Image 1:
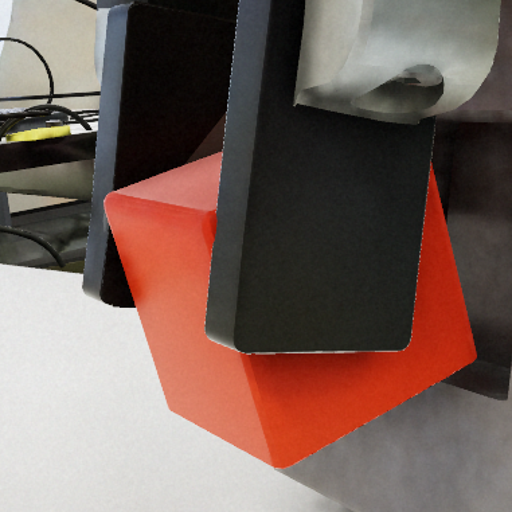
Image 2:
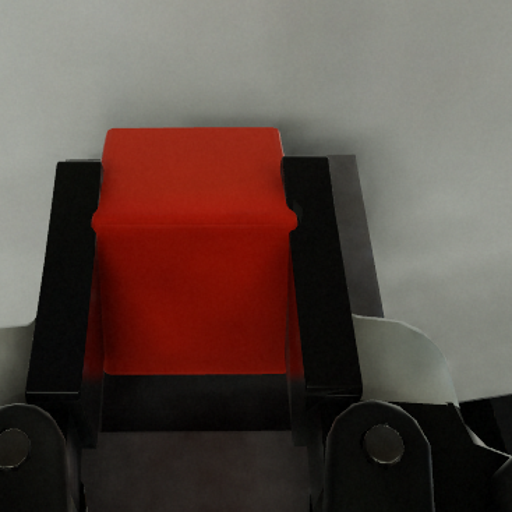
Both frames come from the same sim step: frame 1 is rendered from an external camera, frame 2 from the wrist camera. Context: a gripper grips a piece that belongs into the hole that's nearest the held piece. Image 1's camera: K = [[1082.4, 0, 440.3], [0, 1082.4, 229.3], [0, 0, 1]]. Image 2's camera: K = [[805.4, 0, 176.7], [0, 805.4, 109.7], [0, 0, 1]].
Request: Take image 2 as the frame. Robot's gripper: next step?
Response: Tilt the piece's back end 23° closer to the camera, pivoting on its leading end. Then guide it straight in.
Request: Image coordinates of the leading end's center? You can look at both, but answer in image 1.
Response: (383, 234)
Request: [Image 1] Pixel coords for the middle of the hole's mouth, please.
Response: (428, 242)
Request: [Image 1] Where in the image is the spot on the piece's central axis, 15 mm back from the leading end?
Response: (286, 278)
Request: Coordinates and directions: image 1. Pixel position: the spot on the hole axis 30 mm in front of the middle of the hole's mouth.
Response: (225, 231)
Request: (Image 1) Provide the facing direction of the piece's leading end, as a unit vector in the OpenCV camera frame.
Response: [0.76, -0.35, 0.55]
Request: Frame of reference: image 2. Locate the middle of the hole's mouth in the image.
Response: (194, 331)
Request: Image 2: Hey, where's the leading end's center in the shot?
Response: (195, 316)
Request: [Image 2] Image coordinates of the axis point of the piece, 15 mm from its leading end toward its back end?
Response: (194, 244)
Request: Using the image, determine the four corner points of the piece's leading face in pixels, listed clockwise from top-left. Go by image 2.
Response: (115, 265), (274, 264), (292, 378), (100, 379)
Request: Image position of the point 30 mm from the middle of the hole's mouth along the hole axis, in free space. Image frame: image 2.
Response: (190, 243)
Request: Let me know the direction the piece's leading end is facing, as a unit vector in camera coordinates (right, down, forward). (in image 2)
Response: [0.02, 0.90, 0.43]
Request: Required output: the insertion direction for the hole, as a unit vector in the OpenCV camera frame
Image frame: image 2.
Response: [0.03, 0.65, 0.76]
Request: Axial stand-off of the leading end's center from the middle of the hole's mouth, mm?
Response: 7 mm
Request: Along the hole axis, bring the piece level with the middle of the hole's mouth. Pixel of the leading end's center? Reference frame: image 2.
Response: (196, 335)
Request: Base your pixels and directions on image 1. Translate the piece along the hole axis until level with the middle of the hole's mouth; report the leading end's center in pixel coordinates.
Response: (427, 237)
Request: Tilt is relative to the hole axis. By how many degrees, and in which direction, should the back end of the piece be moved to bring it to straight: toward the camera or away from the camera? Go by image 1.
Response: 2°, toward the camera
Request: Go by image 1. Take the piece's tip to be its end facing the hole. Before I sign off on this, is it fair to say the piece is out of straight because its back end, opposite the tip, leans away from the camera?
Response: Yes
